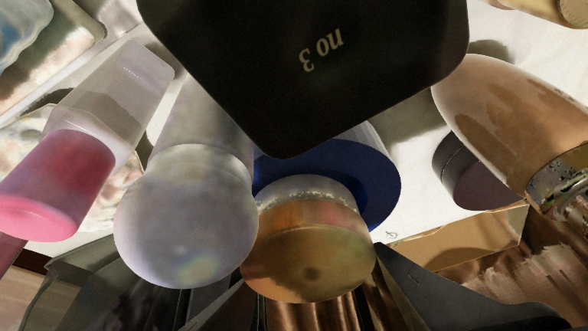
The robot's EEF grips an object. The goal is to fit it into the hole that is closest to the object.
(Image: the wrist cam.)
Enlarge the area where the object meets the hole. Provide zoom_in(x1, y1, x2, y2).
zoom_in(120, 0, 400, 280)
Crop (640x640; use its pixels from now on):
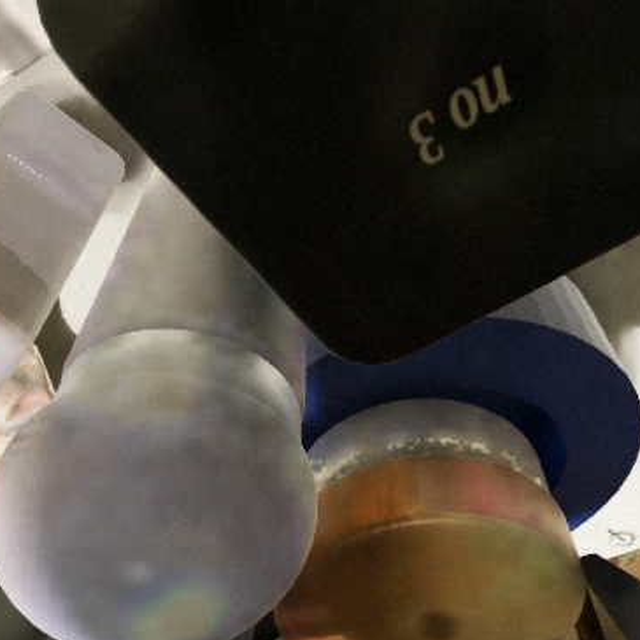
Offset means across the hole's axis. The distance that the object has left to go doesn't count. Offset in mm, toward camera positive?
4.4 mm
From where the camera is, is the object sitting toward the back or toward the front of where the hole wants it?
front
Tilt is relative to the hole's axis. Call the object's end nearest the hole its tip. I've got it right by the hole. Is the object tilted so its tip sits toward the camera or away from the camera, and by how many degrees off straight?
Tip away from the camera, 7°
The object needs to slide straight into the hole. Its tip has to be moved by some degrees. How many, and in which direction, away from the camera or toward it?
7 degrees, toward the camera.
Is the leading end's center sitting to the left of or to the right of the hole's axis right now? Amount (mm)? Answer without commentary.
8.0 mm left
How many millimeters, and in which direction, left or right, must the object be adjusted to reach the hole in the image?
8.0 mm, right
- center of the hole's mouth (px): (444, 477)
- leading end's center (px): (418, 492)
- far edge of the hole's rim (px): (453, 542)
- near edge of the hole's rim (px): (432, 391)
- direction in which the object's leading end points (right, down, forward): [-0.05, -0.59, 0.81]
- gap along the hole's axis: 6.8 mm
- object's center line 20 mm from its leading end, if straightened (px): (428, 556)
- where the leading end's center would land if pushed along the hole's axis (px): (415, 473)
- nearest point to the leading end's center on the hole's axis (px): (448, 497)
